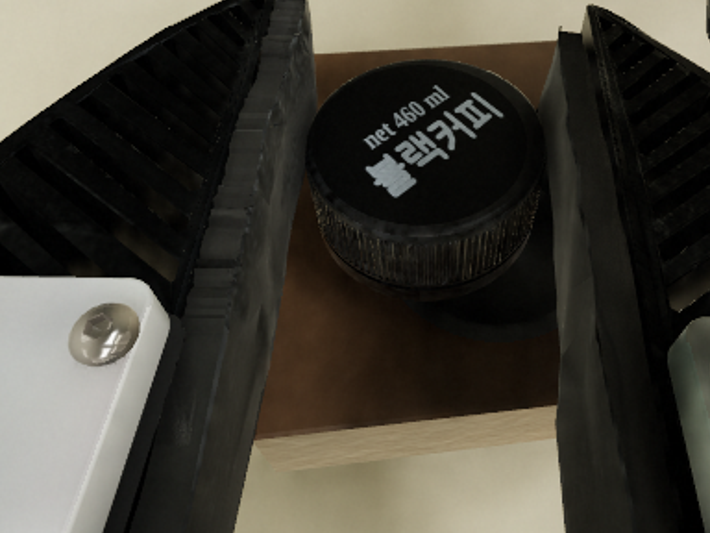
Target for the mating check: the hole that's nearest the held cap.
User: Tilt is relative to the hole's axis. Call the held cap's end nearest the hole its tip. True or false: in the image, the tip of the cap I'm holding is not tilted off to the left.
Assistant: True

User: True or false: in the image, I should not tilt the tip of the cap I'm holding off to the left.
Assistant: False

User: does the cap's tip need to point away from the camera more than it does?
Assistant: yes

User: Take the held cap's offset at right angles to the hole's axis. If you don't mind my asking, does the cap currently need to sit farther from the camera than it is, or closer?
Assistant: farther

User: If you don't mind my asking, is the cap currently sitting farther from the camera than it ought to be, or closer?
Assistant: closer

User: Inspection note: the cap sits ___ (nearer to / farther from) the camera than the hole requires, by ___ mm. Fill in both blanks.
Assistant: Nearer to, 2.5 mm

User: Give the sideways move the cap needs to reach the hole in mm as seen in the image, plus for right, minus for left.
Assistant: +13.2 mm
